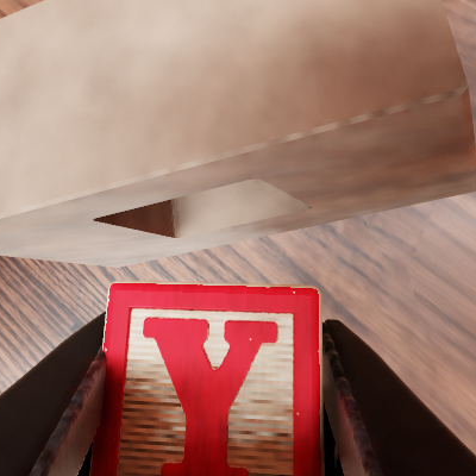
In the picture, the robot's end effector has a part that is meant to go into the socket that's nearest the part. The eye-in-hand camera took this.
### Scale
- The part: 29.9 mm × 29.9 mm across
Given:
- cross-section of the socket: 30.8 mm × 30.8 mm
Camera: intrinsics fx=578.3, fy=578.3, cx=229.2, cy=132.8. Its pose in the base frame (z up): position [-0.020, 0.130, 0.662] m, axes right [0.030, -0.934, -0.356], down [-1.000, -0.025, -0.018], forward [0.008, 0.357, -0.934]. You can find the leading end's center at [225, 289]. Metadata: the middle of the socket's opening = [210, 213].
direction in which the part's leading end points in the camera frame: [0.04, -0.94, 0.33]
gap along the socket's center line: 14.5 mm
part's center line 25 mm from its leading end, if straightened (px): [248, 464]
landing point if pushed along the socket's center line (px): [214, 202]

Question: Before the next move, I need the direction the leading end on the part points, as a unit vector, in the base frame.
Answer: [0.95, 0.11, -0.30]

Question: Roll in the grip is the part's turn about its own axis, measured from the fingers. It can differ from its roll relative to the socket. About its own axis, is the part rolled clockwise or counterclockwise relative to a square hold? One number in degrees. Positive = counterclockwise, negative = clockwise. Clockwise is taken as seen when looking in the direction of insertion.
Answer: +6

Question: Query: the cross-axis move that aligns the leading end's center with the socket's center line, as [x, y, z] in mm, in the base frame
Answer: [-3.0, 3.6, -7.0]

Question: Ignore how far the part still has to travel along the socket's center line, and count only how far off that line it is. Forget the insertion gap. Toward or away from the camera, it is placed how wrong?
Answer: Too much toward the camera

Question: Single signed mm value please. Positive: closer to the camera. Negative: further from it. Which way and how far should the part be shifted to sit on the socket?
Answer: -8.3

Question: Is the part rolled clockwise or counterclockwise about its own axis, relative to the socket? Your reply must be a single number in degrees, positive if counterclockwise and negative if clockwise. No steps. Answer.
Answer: -17

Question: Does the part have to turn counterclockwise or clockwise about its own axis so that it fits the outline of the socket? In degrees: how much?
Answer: counterclockwise, 17 degrees

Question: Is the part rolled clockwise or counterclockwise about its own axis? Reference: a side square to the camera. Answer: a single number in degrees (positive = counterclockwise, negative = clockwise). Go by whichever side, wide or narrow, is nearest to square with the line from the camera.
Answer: +8

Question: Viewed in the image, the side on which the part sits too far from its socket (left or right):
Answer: Right

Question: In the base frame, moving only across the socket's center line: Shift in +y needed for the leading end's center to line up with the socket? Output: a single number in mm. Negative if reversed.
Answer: +3.6

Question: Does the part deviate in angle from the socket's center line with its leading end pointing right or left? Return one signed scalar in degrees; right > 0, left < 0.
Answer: +10

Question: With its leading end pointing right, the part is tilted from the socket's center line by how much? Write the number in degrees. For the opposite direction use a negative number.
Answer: +10
